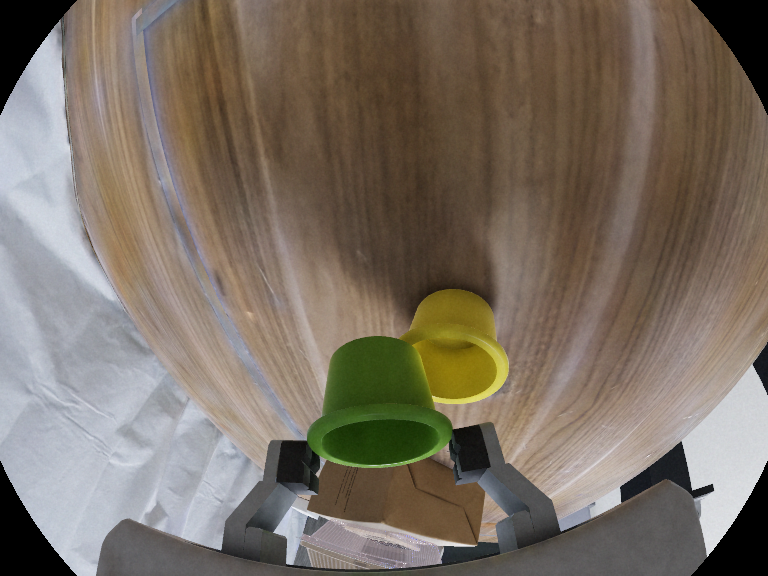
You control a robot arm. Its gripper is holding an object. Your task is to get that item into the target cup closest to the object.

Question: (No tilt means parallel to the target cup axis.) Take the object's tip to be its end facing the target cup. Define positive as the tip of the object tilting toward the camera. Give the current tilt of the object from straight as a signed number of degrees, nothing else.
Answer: -2

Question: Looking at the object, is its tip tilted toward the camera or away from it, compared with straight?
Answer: away

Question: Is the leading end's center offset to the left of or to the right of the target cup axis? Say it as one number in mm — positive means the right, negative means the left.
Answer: -31

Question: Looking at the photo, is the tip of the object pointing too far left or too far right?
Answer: It's pointing too far left.

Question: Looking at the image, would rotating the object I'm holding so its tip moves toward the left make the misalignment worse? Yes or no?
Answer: Yes

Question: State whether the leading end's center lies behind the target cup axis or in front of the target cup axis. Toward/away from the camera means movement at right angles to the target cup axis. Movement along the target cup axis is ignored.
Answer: in front

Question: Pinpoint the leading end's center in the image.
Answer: (375, 367)

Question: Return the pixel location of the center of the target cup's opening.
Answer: (447, 372)

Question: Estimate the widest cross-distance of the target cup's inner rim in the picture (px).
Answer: 97 px

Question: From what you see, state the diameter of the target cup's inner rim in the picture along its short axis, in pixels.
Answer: 60 px

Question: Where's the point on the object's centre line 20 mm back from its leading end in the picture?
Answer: (378, 407)

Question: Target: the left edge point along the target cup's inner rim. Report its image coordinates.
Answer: (399, 361)

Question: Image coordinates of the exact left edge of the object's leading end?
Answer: (329, 366)

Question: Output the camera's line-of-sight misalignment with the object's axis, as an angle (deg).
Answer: 52 degrees

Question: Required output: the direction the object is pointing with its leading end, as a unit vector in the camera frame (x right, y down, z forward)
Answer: [-0.07, -0.59, 0.81]

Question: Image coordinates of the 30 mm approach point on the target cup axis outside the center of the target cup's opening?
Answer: (437, 431)

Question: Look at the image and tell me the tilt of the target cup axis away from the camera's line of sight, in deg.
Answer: 52 degrees

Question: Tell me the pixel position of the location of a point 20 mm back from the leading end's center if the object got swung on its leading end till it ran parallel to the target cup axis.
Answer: (360, 406)

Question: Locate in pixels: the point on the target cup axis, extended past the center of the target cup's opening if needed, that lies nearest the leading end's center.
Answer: (444, 389)

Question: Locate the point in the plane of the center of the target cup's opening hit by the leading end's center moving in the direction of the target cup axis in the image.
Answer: (381, 351)
